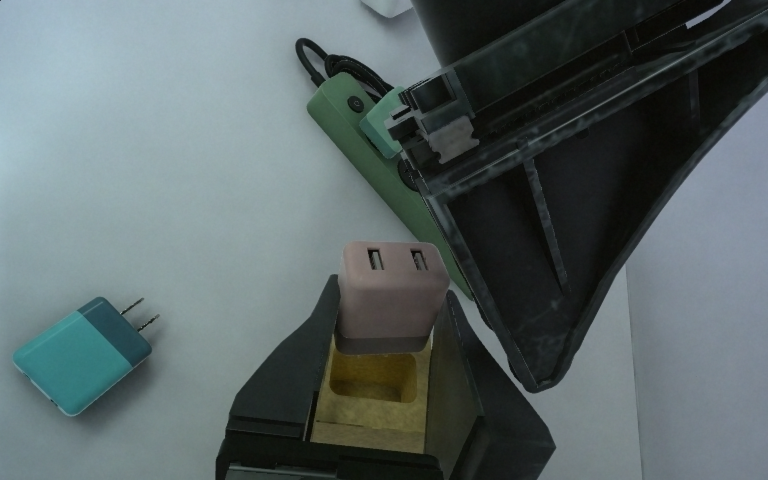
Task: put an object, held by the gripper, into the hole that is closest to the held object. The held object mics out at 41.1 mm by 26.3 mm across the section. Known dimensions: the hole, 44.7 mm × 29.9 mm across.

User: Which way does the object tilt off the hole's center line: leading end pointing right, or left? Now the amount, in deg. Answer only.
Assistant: Right, 1°
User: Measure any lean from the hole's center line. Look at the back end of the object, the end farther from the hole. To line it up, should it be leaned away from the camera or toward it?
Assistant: Toward it
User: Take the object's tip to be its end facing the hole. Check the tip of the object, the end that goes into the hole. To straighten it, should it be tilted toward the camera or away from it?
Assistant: Away from it
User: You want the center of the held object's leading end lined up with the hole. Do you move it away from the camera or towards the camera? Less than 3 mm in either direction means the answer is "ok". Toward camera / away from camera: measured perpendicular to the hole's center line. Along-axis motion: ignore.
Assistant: Away
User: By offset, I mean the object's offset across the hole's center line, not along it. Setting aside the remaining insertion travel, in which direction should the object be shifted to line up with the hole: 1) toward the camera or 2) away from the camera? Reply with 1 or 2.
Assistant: 2
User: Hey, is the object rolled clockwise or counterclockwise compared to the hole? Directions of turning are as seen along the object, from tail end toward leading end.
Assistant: Counterclockwise
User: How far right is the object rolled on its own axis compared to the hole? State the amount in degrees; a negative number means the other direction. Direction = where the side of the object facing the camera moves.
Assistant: 11
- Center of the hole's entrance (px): (374, 372)
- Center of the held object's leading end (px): (371, 354)
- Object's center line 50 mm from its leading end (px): (392, 279)
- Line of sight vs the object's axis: 38°
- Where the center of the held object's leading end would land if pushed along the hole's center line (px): (364, 376)
